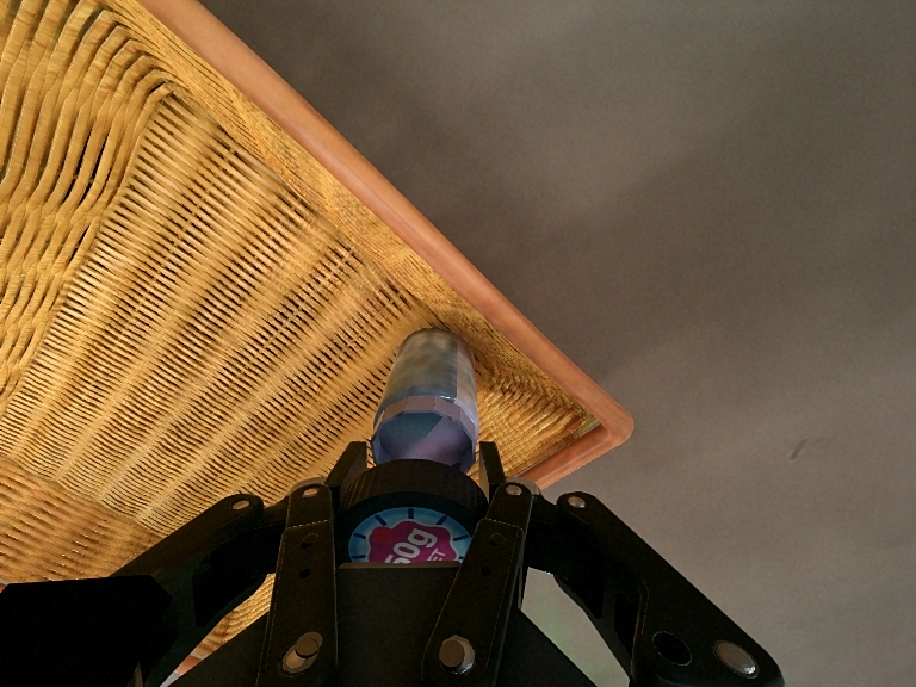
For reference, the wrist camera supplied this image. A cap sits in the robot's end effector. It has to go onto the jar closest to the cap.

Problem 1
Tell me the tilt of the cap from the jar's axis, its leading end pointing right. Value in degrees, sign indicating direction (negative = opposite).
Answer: -1
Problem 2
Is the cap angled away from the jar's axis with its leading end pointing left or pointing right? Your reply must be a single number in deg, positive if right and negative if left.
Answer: -1
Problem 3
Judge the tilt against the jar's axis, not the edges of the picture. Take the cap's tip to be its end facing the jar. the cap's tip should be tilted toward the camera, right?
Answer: yes
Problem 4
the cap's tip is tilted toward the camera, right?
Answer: no
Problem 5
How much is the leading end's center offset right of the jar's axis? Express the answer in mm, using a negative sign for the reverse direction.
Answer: 0
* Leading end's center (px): (415, 515)
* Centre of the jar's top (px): (423, 452)
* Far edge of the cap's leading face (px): (409, 564)
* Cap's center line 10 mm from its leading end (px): (412, 542)
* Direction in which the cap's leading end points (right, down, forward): [-0.01, -0.40, 0.92]
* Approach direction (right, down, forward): [0.01, -0.45, 0.89]
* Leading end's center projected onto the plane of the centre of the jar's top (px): (424, 453)
